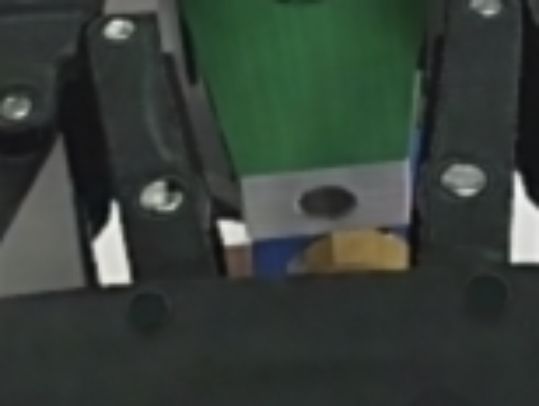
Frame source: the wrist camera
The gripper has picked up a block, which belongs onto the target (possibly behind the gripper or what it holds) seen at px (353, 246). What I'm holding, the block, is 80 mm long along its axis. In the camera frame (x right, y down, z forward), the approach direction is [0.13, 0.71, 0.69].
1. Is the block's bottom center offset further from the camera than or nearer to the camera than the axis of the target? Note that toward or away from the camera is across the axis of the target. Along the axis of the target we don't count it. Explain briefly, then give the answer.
Bottom at (322, 182), target at (353, 246)
Gap along the axis ≈ 26.1 mm
Pushed straight on, it lands at (332, 265)
Its miss has a component of 17.2 px nearer to the camera
Scale that way ≈ 5.03 px/mm
Offset = 17.2 / 5.03 = 3.4 mm
=> nearer
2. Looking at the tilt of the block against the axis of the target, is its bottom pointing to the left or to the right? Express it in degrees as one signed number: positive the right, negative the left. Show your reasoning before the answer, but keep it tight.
Bottom at (322, 182)
30 mm back along its center line: (310, 68)
If it were straight, that would be at (309, 67)
The difference has a component of 1.4 px to the right
At about 6.83 px/mm, that's 1.4 / 6.83 = 0.2 mm
Its top leans asin(0.2 / 30) = 0° that way
=> 0
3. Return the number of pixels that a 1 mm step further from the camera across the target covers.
5.0
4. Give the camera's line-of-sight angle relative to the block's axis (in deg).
33
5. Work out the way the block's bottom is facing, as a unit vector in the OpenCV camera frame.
[0.12, 0.70, 0.70]
